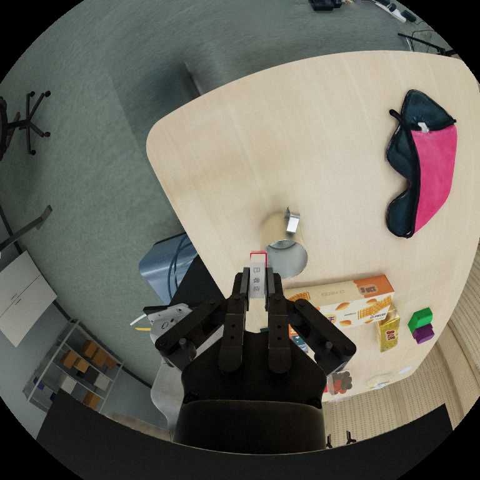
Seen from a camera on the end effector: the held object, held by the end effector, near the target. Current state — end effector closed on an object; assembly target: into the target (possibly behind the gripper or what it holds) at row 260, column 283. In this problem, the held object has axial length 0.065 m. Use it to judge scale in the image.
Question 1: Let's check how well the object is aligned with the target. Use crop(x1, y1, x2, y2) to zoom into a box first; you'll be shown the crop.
crop(200, 210, 360, 370)
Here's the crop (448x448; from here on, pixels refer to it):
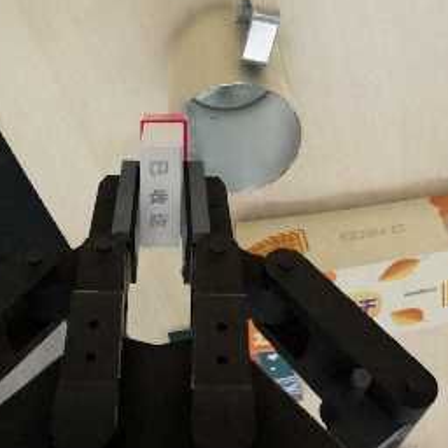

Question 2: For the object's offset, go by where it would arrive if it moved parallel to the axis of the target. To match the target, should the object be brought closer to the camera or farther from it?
Farther

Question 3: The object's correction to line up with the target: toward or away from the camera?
Away

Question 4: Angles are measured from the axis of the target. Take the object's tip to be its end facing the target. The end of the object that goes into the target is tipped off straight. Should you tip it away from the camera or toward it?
toward

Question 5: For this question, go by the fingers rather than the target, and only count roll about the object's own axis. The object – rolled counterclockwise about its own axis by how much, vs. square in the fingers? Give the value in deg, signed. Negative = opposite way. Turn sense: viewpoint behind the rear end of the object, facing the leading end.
+1
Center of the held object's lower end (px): [165, 158]
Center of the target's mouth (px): [234, 142]
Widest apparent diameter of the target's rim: 131 px
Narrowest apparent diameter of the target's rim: 107 px
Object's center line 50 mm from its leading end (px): [161, 187]
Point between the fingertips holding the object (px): [162, 195]
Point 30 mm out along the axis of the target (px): [238, 185]
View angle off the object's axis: 11°
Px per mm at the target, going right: 2.2
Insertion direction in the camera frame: [0.13, -0.49, 0.86]
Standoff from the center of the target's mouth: 21.2 mm
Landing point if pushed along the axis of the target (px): [167, 130]
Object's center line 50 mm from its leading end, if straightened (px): [156, 244]
